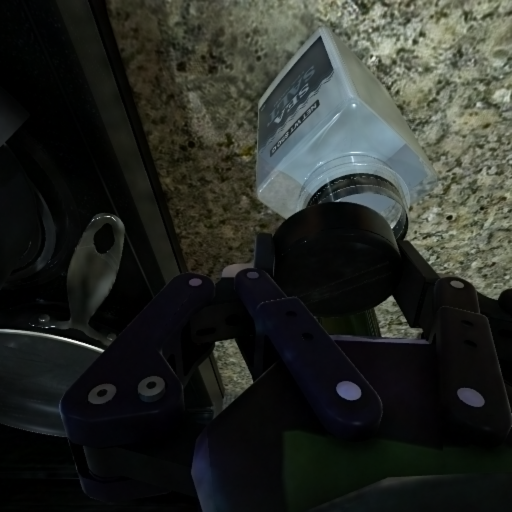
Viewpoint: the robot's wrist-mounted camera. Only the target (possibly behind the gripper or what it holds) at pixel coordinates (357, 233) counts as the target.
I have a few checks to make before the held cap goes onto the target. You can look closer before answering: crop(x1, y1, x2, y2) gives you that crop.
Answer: crop(230, 120, 480, 370)
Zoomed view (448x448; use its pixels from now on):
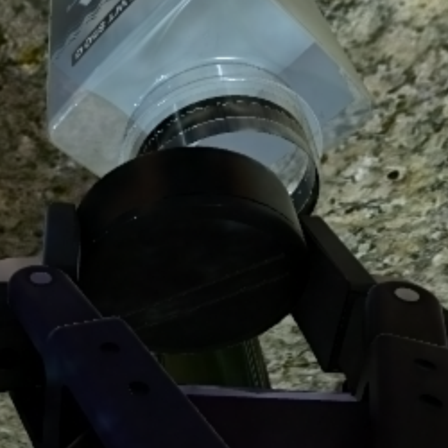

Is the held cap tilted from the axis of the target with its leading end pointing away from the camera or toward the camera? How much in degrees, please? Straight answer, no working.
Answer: Toward, 1 deg

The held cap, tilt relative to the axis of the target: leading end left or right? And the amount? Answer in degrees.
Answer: Right, 1 deg

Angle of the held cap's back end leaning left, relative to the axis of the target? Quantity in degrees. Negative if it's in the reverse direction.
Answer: +1

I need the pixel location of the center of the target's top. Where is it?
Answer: (228, 203)

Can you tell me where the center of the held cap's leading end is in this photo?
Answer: (179, 230)

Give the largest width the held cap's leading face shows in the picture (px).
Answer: 222 px

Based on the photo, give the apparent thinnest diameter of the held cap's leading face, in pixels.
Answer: 153 px

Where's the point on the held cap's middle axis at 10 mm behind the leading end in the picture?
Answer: (184, 260)

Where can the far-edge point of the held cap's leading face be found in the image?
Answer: (197, 296)

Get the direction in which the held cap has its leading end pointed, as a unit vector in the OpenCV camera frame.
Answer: [0.03, -0.72, 0.69]

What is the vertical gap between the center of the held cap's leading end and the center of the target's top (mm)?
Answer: 10 mm

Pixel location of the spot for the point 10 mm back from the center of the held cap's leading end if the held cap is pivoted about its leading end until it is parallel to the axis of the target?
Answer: (185, 259)

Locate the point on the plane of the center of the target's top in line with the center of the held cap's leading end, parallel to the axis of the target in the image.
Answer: (175, 204)

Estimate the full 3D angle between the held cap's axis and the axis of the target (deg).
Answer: 1 deg
